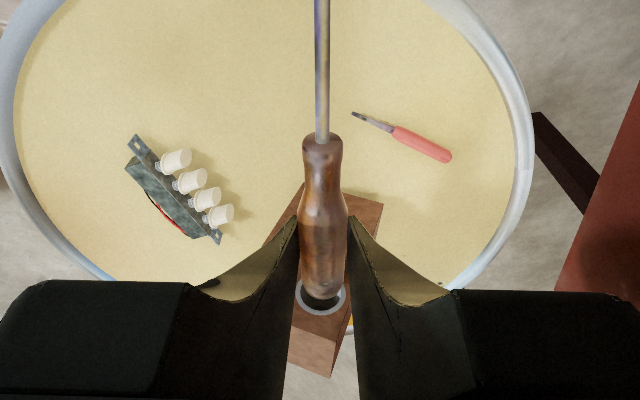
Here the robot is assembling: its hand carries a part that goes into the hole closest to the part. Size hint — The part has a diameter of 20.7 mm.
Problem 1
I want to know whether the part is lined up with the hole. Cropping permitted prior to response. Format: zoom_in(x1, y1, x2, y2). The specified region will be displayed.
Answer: zoom_in(230, 110, 430, 310)
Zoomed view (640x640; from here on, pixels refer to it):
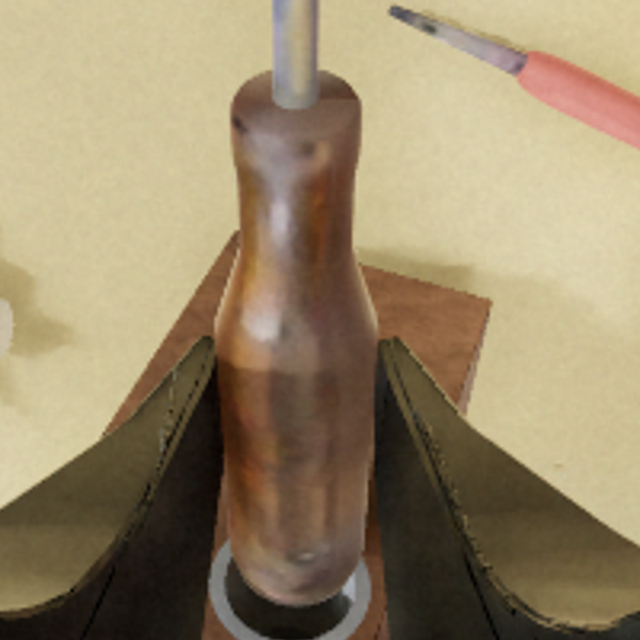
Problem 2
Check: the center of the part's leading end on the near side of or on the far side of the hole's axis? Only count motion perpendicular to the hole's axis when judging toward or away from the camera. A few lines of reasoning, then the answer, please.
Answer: Leading end at (296, 560), hole at (290, 583)
Gap along the axis ≈ 9.7 mm
Pushed straight in, it lands at (293, 594)
Its miss has a component of 11.2 px to the near side
Scale that way ≈ 5.33 px/mm
Offset = 11.2 / 5.33 = 2.1 mm
=> near side
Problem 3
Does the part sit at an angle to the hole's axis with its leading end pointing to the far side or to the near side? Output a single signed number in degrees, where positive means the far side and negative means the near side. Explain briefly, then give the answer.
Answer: If it were straight, the part would be seen about 34° from end-on
It's seen about 34° from end-on
Its back end leans 34 - 34 = 0°
=> 0
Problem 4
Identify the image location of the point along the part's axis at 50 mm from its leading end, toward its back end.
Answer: (296, 331)
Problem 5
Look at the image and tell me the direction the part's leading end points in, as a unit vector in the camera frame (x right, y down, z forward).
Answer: [0.01, 0.75, 0.67]
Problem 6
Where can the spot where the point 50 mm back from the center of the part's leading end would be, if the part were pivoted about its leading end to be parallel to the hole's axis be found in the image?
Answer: (317, 334)
